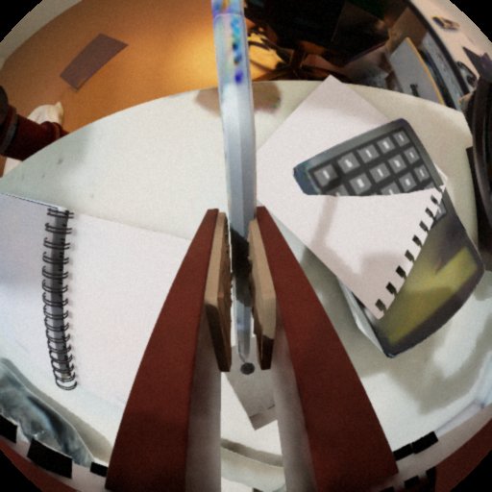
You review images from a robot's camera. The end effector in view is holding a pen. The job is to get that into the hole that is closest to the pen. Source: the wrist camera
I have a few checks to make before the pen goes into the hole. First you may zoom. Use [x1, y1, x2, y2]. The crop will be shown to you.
[180, 310, 280, 410]
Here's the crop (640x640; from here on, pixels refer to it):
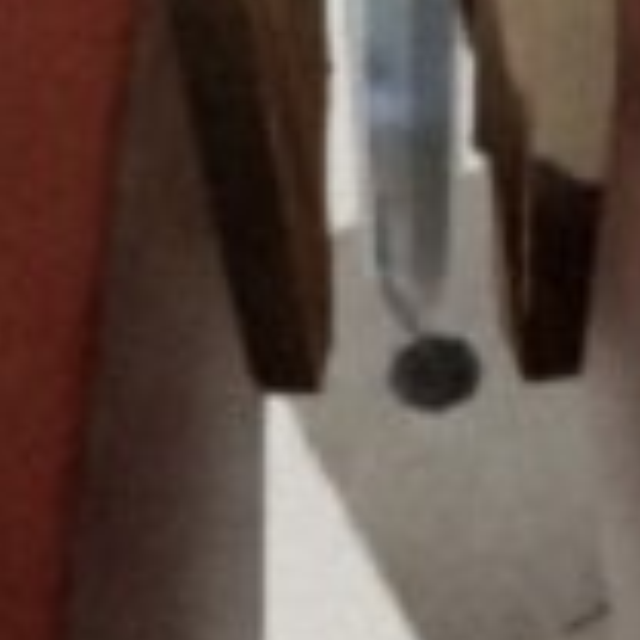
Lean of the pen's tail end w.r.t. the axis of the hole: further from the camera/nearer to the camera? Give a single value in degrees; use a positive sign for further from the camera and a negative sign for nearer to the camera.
-10
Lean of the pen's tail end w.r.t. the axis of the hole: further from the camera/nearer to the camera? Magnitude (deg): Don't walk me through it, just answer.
Nearer, 10°
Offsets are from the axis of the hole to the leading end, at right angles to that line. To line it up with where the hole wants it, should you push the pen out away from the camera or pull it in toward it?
Push out
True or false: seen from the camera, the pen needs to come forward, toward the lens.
False
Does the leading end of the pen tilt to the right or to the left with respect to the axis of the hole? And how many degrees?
Left, 5°
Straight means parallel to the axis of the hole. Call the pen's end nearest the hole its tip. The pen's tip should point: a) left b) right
b
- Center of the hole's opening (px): [435, 372]
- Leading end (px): [417, 331]
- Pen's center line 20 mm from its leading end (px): [409, 221]
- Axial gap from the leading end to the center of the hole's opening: 11.4 mm
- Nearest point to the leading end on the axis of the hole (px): [417, 306]
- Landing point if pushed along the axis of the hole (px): [435, 396]
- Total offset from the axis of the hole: 2.8 mm
